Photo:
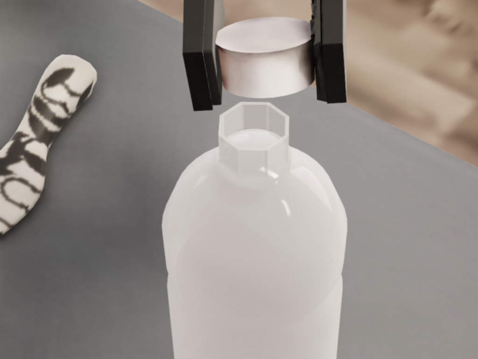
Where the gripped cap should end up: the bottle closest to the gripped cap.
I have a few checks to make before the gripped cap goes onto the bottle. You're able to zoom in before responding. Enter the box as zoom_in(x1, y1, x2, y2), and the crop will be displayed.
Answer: zoom_in(180, 0, 380, 200)
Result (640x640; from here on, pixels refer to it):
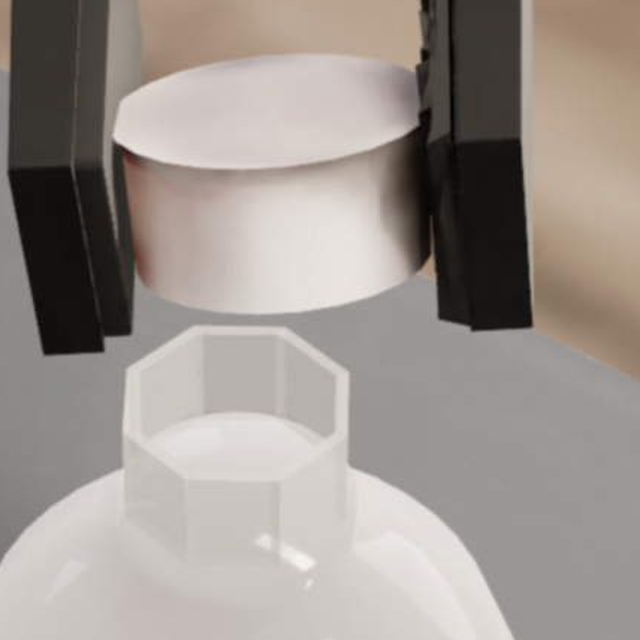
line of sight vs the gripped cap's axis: 68.3°

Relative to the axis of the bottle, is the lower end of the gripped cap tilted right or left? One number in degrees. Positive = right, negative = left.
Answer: 4.6

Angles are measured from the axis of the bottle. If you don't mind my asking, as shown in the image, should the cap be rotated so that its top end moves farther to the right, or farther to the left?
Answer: Its top end should move 4.6° farther to the right.
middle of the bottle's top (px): (236, 402)
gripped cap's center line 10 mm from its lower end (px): (276, 168)
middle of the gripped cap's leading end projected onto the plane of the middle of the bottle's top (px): (283, 401)
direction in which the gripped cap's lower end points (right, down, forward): [0.09, 0.90, 0.43]

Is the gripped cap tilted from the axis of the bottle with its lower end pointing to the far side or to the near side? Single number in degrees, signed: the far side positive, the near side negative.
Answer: -20.0

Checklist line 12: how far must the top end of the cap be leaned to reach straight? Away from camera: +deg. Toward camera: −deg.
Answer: -20.0°
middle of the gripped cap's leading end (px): (284, 256)
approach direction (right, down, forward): [0.01, 0.70, 0.72]
